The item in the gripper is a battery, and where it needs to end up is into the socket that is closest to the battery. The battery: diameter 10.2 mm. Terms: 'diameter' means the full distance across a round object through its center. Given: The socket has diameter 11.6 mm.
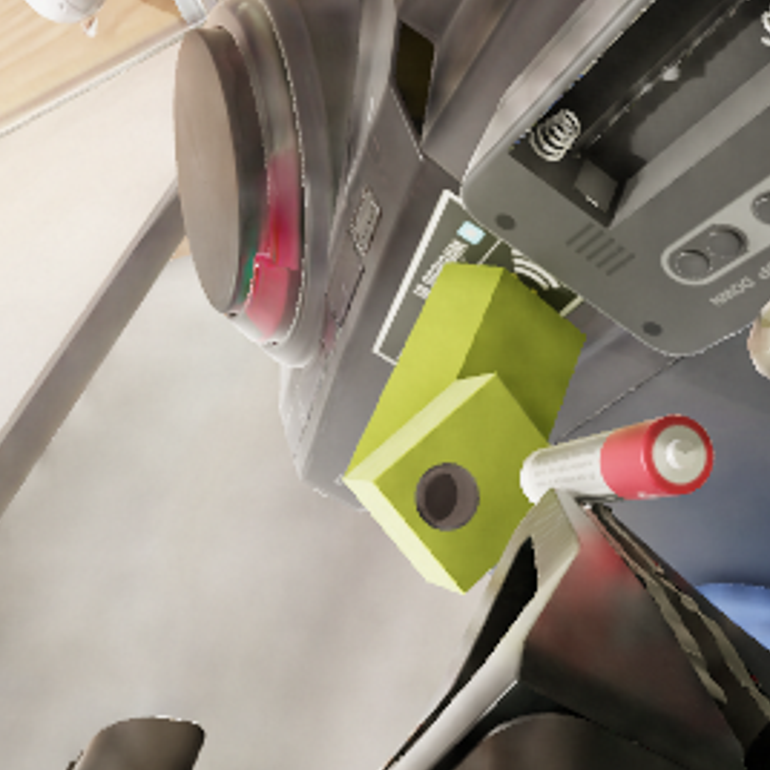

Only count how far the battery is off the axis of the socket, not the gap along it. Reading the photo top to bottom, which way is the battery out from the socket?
Toward the top
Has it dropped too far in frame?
No
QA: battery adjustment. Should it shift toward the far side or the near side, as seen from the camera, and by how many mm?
Near side, 7.9 mm
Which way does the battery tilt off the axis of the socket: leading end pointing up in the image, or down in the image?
down
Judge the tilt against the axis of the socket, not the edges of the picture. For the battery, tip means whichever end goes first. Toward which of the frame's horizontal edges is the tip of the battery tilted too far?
Toward the bottom edge
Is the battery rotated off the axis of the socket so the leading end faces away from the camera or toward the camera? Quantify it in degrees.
away, 3°
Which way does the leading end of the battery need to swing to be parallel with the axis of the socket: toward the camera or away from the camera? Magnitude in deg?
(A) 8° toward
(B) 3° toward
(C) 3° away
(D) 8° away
B
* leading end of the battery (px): [548, 478]
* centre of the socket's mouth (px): [447, 496]
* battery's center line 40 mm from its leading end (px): [666, 456]
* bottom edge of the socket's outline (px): [444, 527]
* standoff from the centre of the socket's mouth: 27.5 mm
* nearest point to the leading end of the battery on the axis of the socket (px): [502, 503]
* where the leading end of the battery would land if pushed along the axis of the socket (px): [487, 475]
